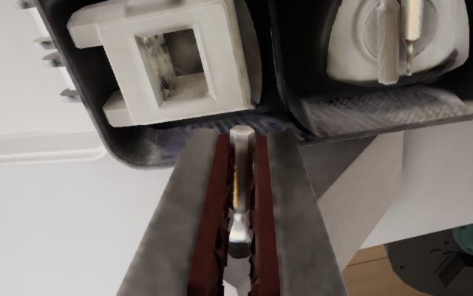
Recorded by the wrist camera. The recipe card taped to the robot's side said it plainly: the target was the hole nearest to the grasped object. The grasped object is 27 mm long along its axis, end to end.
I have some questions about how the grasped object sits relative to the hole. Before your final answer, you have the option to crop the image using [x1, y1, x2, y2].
[120, 100, 310, 290]
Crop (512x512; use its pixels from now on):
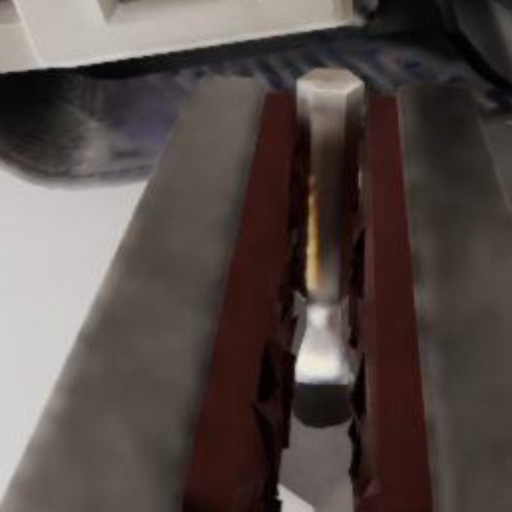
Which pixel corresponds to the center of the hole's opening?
(326, 397)
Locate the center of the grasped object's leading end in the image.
(321, 381)
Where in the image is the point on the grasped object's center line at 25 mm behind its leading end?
(330, 109)
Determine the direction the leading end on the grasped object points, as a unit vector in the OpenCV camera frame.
[-0.02, 0.88, 0.47]
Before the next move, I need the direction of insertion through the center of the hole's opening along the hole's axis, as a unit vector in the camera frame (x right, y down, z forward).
[0.20, 0.82, 0.54]
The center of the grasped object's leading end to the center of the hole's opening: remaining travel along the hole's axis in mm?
1.8 mm
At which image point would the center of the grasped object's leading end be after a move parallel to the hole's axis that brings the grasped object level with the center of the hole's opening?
(326, 396)
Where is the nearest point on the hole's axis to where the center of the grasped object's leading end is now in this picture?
(322, 382)
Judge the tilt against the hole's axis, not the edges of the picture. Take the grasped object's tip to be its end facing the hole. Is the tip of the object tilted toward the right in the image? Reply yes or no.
no
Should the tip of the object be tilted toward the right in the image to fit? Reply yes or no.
yes
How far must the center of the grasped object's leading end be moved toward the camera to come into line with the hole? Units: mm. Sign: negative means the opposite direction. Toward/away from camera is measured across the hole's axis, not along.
0.1
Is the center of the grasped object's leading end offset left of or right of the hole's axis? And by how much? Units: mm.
0.0 mm
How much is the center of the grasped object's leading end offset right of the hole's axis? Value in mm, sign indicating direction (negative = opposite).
0.0
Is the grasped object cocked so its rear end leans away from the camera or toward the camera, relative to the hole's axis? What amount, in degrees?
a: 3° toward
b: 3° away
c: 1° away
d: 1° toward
b
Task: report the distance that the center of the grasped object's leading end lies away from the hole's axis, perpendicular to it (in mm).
0.1 mm
